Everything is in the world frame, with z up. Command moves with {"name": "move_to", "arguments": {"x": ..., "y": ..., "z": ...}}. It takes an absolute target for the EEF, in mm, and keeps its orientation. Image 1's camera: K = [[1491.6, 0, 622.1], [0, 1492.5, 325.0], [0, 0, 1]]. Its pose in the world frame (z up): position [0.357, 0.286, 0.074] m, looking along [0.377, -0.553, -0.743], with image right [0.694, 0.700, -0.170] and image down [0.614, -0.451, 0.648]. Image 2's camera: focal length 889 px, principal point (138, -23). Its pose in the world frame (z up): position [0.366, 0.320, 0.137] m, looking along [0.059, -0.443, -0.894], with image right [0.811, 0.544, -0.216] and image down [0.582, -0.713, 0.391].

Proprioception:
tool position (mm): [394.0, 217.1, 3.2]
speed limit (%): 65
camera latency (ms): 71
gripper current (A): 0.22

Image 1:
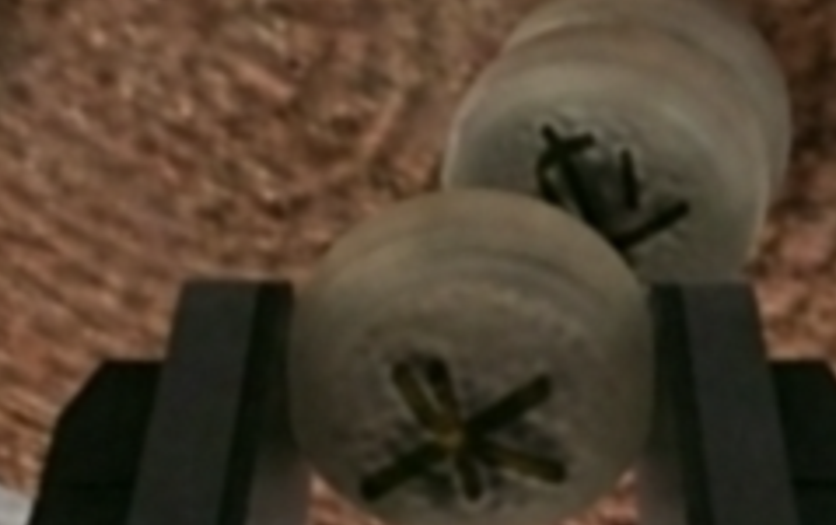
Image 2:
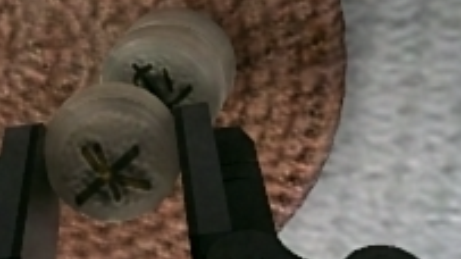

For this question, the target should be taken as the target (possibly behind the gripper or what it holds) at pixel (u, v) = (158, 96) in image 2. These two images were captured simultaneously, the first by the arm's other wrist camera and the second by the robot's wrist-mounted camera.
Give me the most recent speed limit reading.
65%
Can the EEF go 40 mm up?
{"name": "move_to", "arguments": {"x": 394.0, "y": 217.1, "z": 43.2}}
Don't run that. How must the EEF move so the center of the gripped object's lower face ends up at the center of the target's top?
{"name": "move_to", "arguments": {"x": 397.3, "y": 222.8, "z": -11.0}}
